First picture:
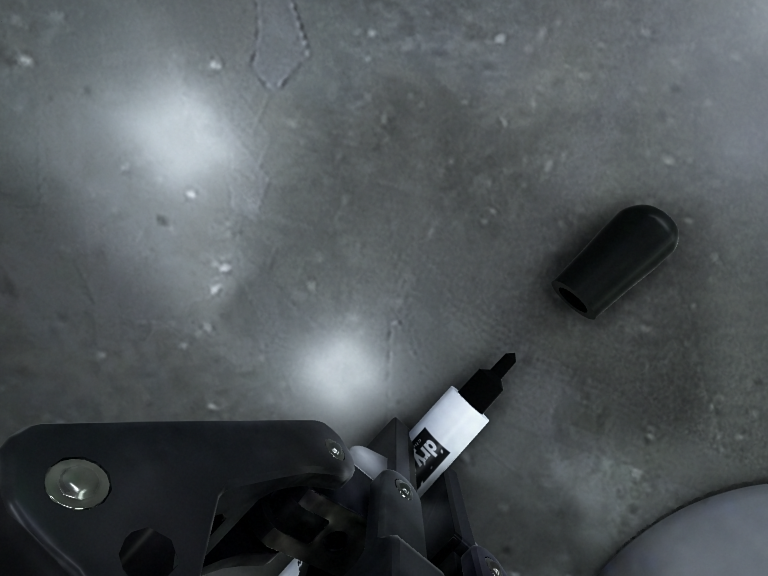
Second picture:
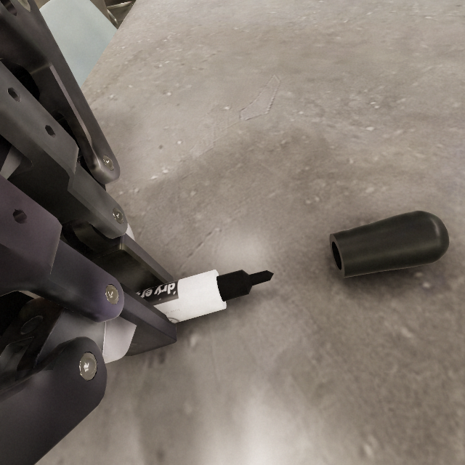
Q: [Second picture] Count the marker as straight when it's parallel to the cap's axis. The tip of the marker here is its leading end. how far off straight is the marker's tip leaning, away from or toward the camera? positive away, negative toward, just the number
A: +3°

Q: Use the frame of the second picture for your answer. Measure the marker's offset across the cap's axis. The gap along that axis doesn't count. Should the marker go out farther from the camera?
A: No

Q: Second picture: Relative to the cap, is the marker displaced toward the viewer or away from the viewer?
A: Away from the viewer

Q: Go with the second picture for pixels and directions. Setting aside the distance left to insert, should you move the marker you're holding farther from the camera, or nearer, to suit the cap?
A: Nearer

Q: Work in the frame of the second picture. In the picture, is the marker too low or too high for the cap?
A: It's too low in the picture.

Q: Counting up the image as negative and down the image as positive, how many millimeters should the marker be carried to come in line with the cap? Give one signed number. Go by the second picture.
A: -2 mm

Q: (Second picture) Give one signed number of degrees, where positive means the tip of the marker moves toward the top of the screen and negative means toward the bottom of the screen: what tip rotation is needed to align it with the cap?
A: -3

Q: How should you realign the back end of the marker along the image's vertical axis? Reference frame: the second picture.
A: Tilt it up

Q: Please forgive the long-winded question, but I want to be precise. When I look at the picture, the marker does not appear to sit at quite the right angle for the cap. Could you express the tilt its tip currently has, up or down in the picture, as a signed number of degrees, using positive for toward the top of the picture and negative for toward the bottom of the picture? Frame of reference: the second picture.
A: +3°
